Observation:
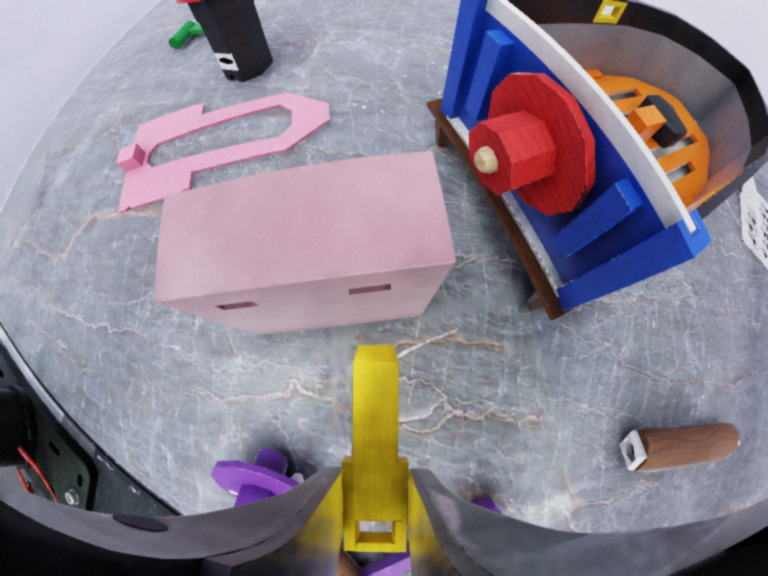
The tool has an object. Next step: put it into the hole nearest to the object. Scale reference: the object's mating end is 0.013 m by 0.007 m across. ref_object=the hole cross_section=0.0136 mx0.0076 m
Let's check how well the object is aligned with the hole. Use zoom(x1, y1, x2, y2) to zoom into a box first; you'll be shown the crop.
zoom(190, 220, 480, 510)
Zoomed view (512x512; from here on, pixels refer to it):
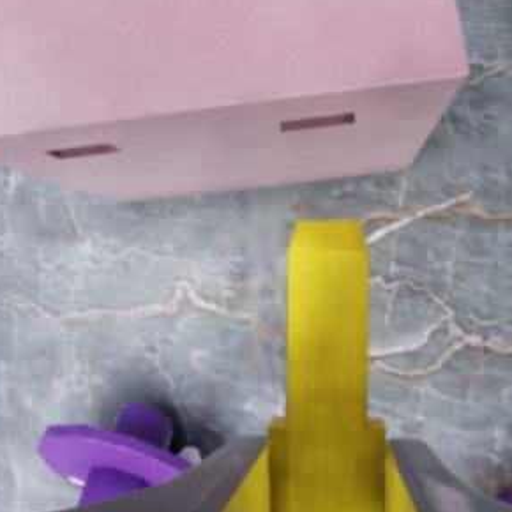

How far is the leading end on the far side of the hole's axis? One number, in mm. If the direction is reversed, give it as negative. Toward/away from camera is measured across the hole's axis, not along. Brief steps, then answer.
Leading end at [328, 220], hole at [317, 122]
Gap along the axis ≈ 17.7 mm
Pushed straight in, it lands at [316, 117]
Its miss has a component of 5.4 px nearer to the camera
Scale that way ≈ 1.37 px/mm
Offset = 5.4 / 1.37 = 3.9 mm
=> -3.9

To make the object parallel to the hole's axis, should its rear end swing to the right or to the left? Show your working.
Leading end at [328, 220]
30 mm back along its center line: [327, 399]
If it were straight, that would be at [351, 398]
The difference has a component of 23.9 px to the left
At about 6.1 px/mm, that's 23.9 / 6.1 = 3.9 mm
Its rear end leans asin(3.9 / 30) = 7° that way, so its leading end points to the right
=> Right

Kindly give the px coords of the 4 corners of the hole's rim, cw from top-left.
[276, 122], [355, 112], [355, 122], [281, 132]

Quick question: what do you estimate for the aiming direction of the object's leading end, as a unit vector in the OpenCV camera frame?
[0.01, -0.98, 0.22]

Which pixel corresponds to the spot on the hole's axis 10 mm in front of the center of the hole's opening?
[323, 178]

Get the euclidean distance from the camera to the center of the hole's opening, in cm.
10.5 cm

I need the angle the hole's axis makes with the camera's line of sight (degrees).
77

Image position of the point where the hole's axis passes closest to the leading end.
[329, 222]
